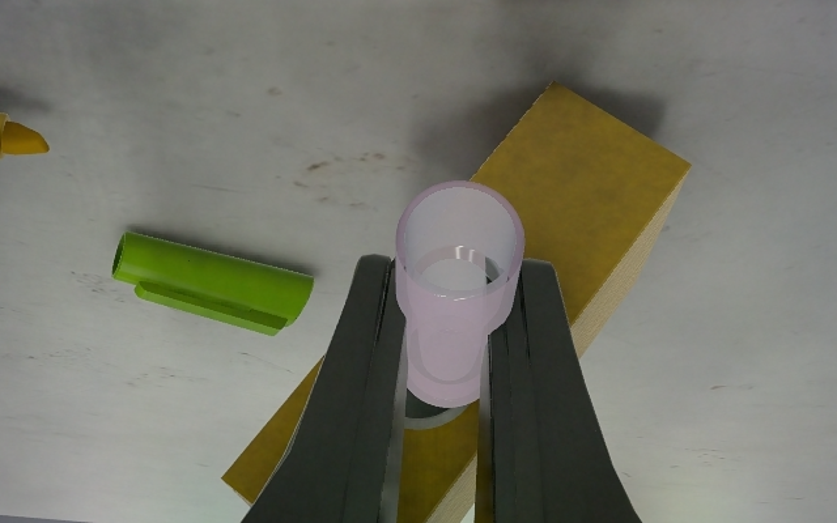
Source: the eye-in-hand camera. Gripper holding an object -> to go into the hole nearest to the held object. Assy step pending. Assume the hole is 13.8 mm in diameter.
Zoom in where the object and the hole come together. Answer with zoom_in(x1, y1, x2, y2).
zoom_in(260, 133, 650, 523)
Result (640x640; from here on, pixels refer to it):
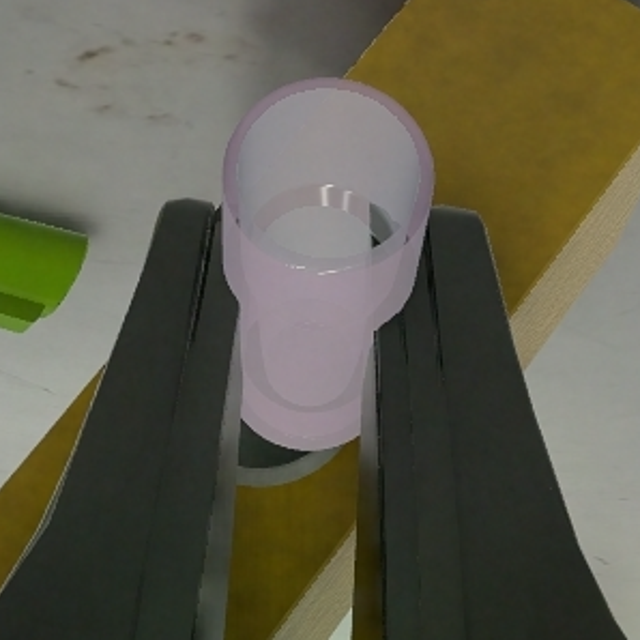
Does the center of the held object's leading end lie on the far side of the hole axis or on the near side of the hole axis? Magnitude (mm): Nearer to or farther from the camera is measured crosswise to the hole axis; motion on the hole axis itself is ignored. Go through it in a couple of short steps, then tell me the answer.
Leading end at (308, 367), hole at (259, 384)
Gap along the axis ≈ 5.5 mm
Pushed straight in, it lands at (308, 388)
Its miss has a component of 5.3 px to the near side
Scale that way ≈ 11.93 px/mm
Offset = 5.3 / 11.93 = 0.4 mm
Answer: Near side, 0.4 mm
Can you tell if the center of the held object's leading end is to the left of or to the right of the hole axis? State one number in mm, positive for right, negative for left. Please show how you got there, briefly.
Leading end at (308, 367), hole at (259, 384)
Gap along the axis ≈ 5.5 mm
Pushed straight in, it lands at (308, 388)
Its miss has a component of 48.3 px right
Scale that way ≈ 12.42 px/mm
Offset = 48.3 / 12.42 = 3.9 mm
Answer: 3.9
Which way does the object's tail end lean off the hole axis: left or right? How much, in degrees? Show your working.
Leading end at (308, 367)
30 mm back along its center line: (322, 234)
If it were straight, that would be at (312, 214)
The difference has a component of 9.3 px right
At about 16.58 px/mm, that's 9.3 / 16.58 = 0.6 mm
Its tail end leans asin(0.6 / 30) = 1° that way, so its leading end points left
Answer: Right, 1 degree
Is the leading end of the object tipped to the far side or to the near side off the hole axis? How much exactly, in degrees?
Far side, 3 degrees
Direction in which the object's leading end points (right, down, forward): [0.00, 0.36, 0.93]
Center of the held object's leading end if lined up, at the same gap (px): (258, 363)
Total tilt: 3 degrees
